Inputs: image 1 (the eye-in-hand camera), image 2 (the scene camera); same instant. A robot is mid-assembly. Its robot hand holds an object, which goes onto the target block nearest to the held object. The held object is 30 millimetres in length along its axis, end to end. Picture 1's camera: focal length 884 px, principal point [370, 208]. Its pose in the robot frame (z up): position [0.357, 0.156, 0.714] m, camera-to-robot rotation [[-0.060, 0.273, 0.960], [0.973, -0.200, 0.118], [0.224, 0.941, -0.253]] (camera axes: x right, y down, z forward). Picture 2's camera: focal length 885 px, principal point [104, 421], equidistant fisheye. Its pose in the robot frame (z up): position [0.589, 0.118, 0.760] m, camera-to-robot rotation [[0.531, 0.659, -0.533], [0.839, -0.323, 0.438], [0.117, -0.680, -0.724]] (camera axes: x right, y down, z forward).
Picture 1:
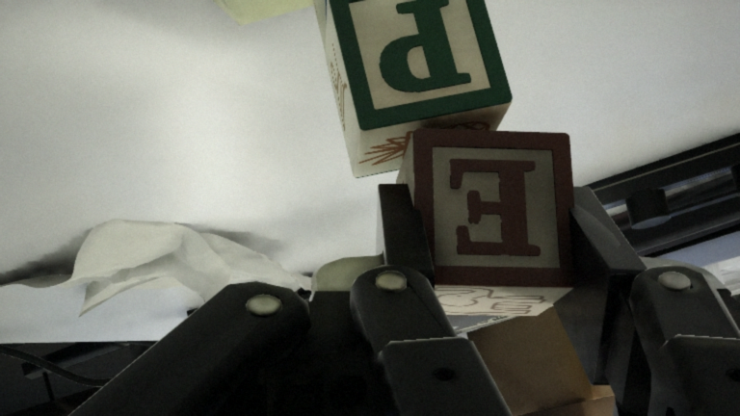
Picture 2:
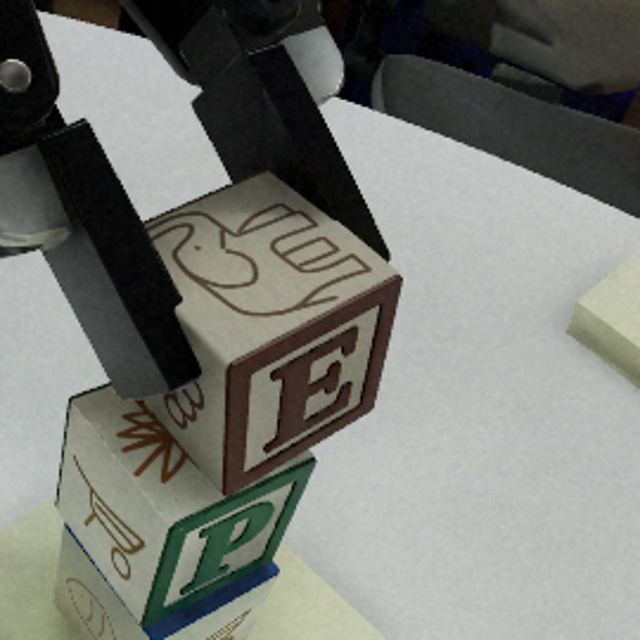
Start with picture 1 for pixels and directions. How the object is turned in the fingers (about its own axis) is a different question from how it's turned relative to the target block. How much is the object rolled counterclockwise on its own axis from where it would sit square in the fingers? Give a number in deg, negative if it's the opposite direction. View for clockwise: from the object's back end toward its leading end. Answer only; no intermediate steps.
-2
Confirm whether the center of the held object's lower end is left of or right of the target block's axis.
Right
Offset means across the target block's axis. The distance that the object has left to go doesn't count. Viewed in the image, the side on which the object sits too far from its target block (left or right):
Right
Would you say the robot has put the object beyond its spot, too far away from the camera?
Yes
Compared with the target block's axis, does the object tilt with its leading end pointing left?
No
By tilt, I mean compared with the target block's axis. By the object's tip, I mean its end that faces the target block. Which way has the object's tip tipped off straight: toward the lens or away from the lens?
Away from the lens, by 4°.
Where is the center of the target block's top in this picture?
[428, 143]
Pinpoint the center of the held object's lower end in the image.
[476, 157]
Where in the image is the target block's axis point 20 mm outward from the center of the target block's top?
[453, 237]
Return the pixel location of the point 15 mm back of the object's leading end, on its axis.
[479, 229]
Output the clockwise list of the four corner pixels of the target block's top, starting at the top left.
[359, 130], [515, 100], [485, 153], [352, 180]
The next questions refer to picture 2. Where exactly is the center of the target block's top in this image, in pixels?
[194, 427]
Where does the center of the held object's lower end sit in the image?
[246, 391]
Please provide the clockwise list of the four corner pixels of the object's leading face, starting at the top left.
[119, 374], [263, 301], [374, 410], [224, 500]
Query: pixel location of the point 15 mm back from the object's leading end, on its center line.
[249, 327]
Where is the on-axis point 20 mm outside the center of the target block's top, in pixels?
[220, 333]
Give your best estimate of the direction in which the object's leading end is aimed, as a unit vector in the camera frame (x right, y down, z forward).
[0.09, 0.61, 0.79]
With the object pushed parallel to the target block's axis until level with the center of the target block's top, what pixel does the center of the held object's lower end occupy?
[239, 412]
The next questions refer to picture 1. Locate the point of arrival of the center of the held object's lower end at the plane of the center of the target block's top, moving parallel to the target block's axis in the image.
[470, 135]
